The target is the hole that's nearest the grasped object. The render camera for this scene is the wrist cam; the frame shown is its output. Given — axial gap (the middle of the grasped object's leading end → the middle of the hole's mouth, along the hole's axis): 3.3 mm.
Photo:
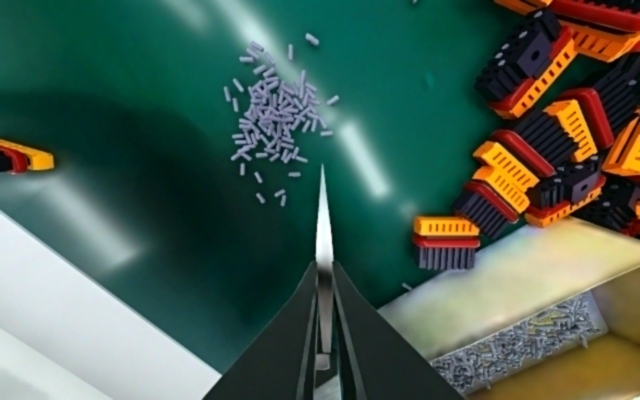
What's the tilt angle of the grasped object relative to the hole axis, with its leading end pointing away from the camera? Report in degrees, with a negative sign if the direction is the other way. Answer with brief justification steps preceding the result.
Leading end at [326, 351]
50 mm back along its center line: [325, 289]
If it were straight, that would be at [319, 287]
The difference has a component of 3.2 px towards the camera
At about 1.21 px/mm, that's 3.2 / 1.21 = 2.6 mm
Its tail end leans asin(2.6 / 50) = 3° that way, so its leading end points away from the camera
Final answer: +3
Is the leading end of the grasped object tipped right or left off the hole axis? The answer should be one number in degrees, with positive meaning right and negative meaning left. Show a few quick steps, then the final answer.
Leading end at [326, 351]
50 mm back along its center line: [325, 289]
If it were straight, that would be at [319, 287]
The difference has a component of 4.9 px right
At about 1.72 px/mm, that's 4.9 / 1.72 = 2.8 mm
Its tail end leans asin(2.8 / 50) = 3° that way, so its leading end points left
Final answer: -3
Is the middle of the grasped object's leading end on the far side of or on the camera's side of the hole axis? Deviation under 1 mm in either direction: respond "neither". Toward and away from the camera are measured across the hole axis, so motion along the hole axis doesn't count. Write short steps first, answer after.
Leading end at [326, 351], hole at [317, 361]
Gap along the axis ≈ 3.3 mm
Pushed straight in, it lands at [327, 355]
Its miss has a component of 4.7 px away from the camera
Scale that way ≈ 1.61 px/mm
Offset = 4.7 / 1.61 = 2.9 mm
Final answer: far side
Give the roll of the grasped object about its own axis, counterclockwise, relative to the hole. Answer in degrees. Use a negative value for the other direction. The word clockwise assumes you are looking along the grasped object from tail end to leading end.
+1
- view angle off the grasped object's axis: 34°
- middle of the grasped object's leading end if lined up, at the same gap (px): [317, 357]
